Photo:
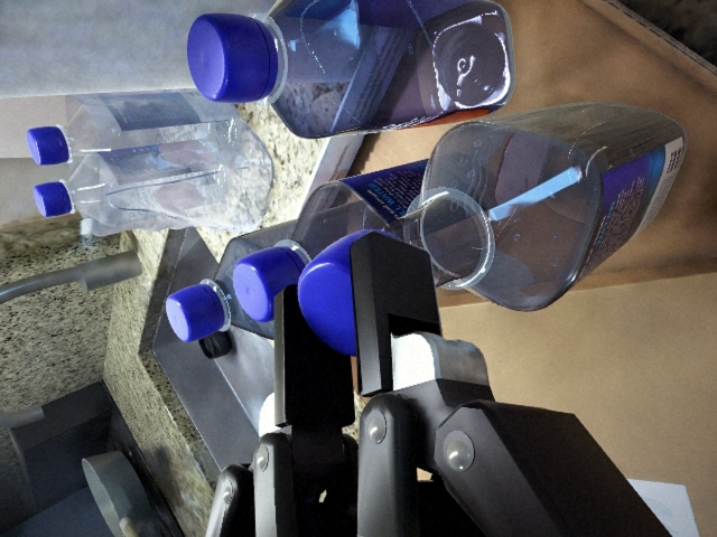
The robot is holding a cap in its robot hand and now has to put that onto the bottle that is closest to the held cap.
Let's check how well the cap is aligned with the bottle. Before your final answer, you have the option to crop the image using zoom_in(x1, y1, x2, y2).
zoom_in(250, 120, 470, 340)
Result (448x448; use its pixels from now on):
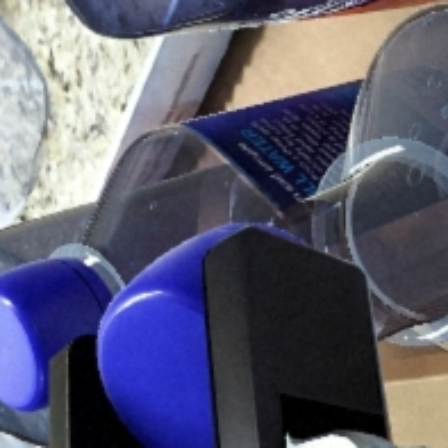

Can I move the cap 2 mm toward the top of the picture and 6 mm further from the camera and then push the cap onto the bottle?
Not yet. That move goes the wrong way. Tilt the cap's tail end 10.1° toward the top of the picture and 6.8° further from the camera, pivoting on its leading end. Shift the cap 2 mm toward the top of the picture and 6 mm nearer to the camera. Then guide it straight on.
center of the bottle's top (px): (323, 278)
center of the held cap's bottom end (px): (267, 316)
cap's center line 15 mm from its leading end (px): (210, 365)
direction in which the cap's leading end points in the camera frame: [0.53, -0.42, 0.74]
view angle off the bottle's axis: 42.6°

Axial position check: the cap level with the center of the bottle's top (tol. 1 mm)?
no
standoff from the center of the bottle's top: 7 mm
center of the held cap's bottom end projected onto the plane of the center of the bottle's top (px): (299, 301)
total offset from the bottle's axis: 6 mm
